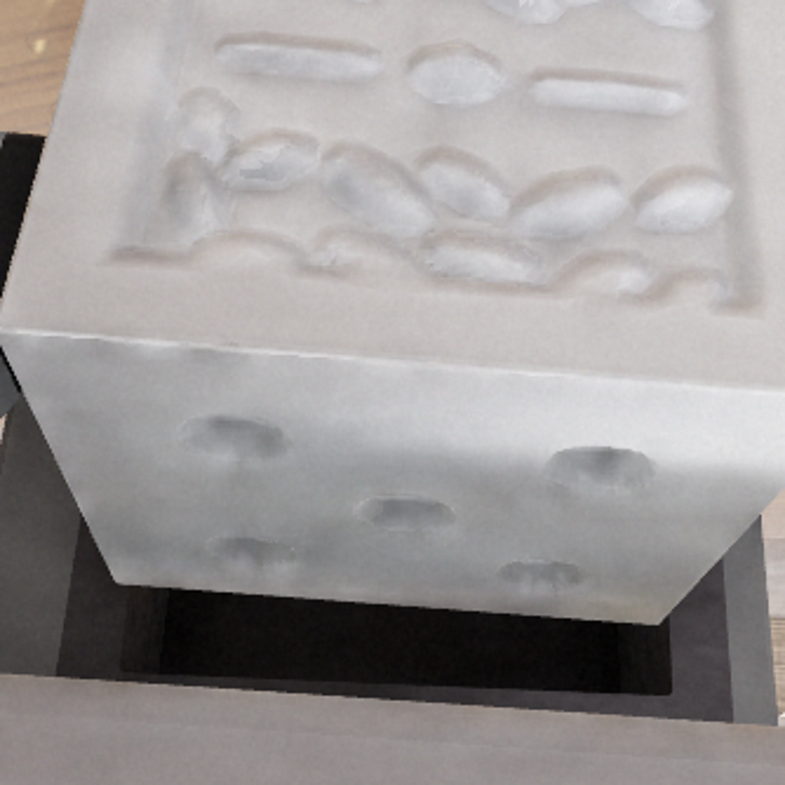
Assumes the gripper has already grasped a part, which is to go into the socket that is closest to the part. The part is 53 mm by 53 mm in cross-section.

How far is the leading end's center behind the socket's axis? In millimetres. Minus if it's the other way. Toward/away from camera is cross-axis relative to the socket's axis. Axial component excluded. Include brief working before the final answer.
Leading end at [406, 358], socket at [409, 414]
Gap along the axis ≈ 11.8 mm
Pushed straight in, it lands at [402, 391]
Its miss has a component of 22.0 px away from the viewer
Scale that way ≈ 8.28 px/mm
Offset = 22.0 / 8.28 = 2.7 mm
=> 2.7
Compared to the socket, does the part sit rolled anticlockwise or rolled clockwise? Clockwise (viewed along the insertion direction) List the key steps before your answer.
Across its leading end, its midline runs from [161, 337] to [648, 378]
Matched to the socket, that would run from [160, 344] to [647, 372]
So it's rolled about 2° clockwise
=> Clockwise
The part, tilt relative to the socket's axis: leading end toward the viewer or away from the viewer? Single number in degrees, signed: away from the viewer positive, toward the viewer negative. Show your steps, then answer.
If it were straight, the part would be seen about 19° from end-on
It's seen about 26° from end-on
Its back end leans 26 - 19 = 7° away from the viewer, so its leading end points toward the viewer
=> -7
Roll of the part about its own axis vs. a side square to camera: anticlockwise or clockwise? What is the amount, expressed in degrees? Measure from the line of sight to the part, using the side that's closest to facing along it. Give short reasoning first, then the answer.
Across its leading end, its midline runs from [161, 337] to [648, 378]
Square to the camera, that would run from [164, 323] to [648, 393]
So it's rolled about 4° anticlockwise
=> 4° anticlockwise
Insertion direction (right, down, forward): [-0.06, 0.44, 0.90]
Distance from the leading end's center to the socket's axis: 2.9 mm
